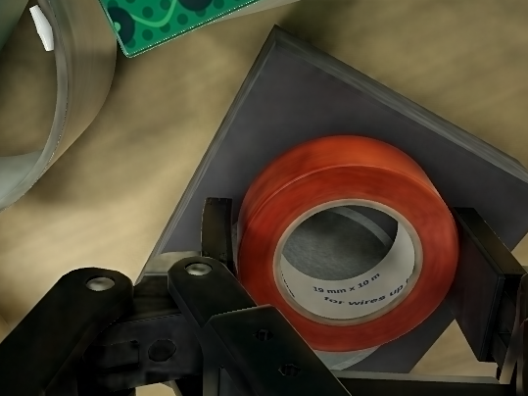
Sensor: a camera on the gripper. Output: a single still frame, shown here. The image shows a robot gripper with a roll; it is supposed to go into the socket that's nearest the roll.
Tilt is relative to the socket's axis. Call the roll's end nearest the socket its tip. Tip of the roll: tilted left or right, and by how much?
Left by 2°

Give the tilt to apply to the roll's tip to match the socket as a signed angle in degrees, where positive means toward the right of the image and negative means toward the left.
+2°

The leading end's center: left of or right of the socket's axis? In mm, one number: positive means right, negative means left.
+11.8

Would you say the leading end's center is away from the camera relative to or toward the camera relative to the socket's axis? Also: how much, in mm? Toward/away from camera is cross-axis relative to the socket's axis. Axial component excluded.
20.7 mm toward

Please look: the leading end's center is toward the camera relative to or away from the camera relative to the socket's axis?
Toward

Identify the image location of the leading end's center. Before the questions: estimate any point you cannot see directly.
(336, 229)

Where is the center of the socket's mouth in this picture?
(302, 294)

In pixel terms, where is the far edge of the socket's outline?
(314, 369)

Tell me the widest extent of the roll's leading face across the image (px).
203

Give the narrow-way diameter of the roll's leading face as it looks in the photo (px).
174

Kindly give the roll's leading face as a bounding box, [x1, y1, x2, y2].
[237, 134, 437, 311]

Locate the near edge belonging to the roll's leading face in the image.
(325, 135)

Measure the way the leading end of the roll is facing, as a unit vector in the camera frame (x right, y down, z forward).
[0.03, -0.47, 0.88]

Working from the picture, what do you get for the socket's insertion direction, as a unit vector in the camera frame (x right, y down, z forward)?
[0.07, -0.45, 0.89]

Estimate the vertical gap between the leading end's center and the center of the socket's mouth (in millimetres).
2.6

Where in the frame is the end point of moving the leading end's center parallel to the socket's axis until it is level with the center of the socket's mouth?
(335, 224)

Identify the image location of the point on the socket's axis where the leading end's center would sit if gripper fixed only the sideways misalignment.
(302, 299)
